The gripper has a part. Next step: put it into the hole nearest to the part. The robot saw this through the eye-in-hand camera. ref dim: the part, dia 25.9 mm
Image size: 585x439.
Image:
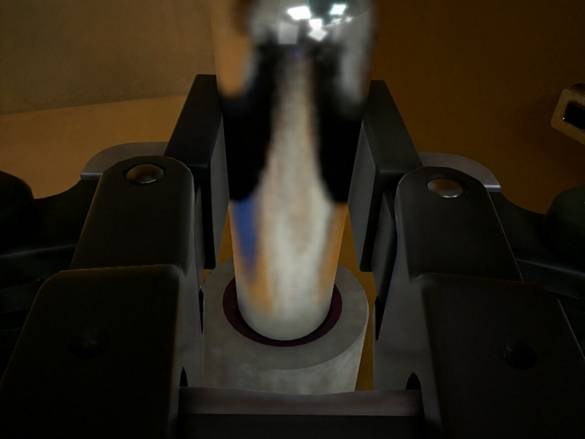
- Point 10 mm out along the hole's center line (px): [283, 274]
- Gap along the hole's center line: 4.2 mm
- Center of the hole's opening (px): [282, 299]
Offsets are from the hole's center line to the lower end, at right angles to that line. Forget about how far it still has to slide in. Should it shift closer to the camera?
No
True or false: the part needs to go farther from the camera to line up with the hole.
True
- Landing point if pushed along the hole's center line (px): [283, 310]
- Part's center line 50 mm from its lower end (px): [289, 174]
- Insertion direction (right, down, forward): [-0.04, 0.81, 0.59]
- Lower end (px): [284, 300]
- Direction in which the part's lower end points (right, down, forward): [-0.03, 0.64, 0.76]
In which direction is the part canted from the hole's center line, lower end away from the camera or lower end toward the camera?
Away
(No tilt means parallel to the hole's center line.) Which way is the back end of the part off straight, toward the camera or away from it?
Toward the camera, by 14°.
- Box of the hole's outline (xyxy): [231, 265, 333, 339]
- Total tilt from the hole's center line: 14°
